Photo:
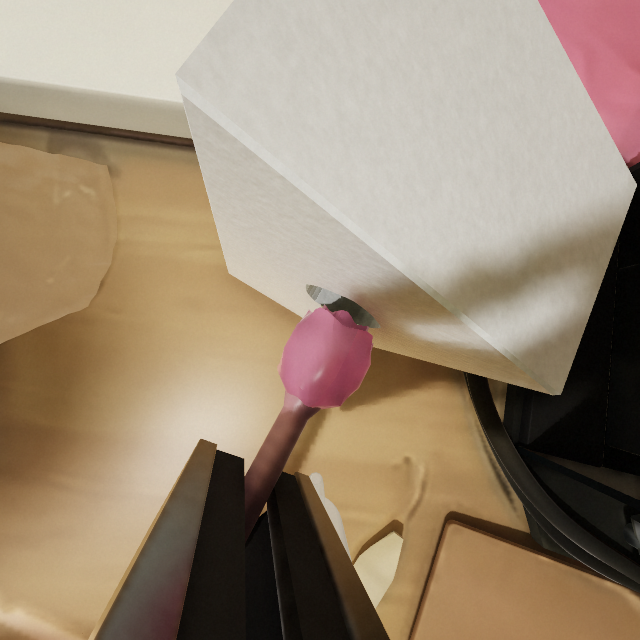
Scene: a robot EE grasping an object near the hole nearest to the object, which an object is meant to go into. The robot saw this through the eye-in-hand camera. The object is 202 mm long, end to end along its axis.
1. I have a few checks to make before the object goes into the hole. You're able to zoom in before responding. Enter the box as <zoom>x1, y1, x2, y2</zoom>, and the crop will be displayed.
<zoom>160, 240, 500, 580</zoom>
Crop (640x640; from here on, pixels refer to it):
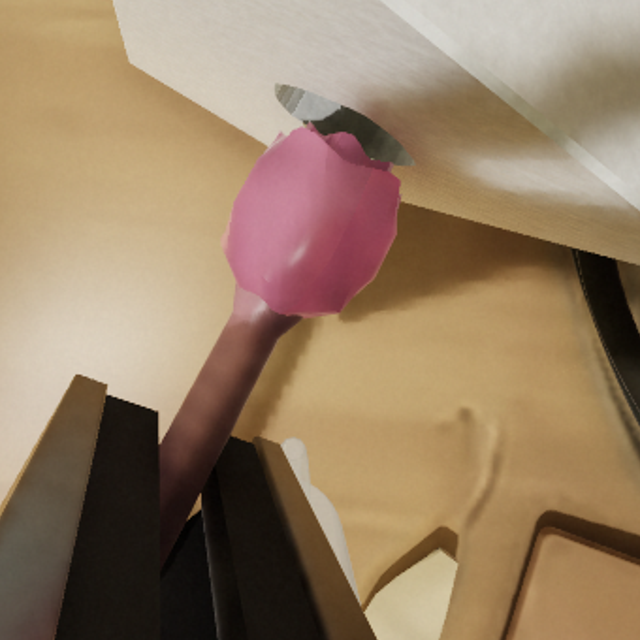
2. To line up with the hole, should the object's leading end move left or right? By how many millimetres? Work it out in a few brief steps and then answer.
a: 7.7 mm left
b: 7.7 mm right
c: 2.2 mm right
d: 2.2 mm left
Leading end at (350, 145), hole at (340, 128)
Gap along the axis ≈ 1.4 mm
Pushed straight in, it lands at (355, 136)
Its miss has a component of 16.7 px right
Scale that way ≈ 7.46 px/mm
Offset = 16.7 / 7.46 = 2.2 mm
So: d
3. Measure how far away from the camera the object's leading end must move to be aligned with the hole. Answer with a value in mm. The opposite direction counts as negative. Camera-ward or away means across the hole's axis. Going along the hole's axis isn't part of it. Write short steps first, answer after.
Leading end at (350, 145), hole at (340, 128)
Gap along the axis ≈ 1.4 mm
Pushed straight in, it lands at (355, 136)
Its miss has a component of 0.5 px away from the camera
Scale that way ≈ 1.7 px/mm
Offset = 0.5 / 1.7 = 0.3 mm
So: -0.3
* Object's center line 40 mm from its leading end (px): (199, 430)
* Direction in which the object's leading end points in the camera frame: [0.47, -0.87, 0.13]
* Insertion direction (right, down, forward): [0.48, -0.87, 0.14]
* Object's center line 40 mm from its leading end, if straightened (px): (197, 431)
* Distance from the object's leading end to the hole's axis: 2.3 mm
